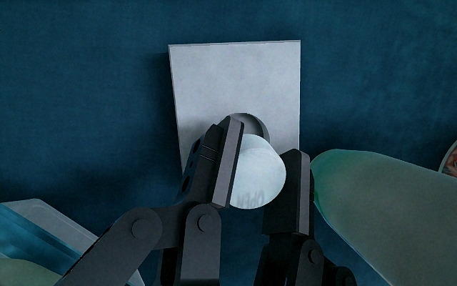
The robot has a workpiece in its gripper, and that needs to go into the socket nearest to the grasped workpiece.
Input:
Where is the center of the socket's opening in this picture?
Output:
[239, 144]

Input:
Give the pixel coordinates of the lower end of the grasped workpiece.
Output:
[243, 163]

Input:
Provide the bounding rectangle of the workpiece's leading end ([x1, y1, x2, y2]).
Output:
[212, 133, 273, 190]

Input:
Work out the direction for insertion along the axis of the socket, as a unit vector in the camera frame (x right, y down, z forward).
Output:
[-0.20, -0.24, 0.95]

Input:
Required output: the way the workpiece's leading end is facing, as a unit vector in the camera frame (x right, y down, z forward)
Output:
[-0.20, -0.39, 0.90]

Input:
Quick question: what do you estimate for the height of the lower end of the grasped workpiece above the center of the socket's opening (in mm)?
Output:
12

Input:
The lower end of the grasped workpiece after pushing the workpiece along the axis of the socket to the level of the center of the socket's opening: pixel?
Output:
[237, 155]

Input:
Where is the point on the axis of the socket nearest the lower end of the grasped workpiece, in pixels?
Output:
[245, 151]

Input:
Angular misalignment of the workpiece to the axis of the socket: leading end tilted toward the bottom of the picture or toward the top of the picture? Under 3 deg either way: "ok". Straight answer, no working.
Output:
up

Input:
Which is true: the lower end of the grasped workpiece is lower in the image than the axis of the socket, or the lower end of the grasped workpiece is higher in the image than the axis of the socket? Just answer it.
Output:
lower

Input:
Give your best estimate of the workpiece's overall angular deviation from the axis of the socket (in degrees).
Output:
9
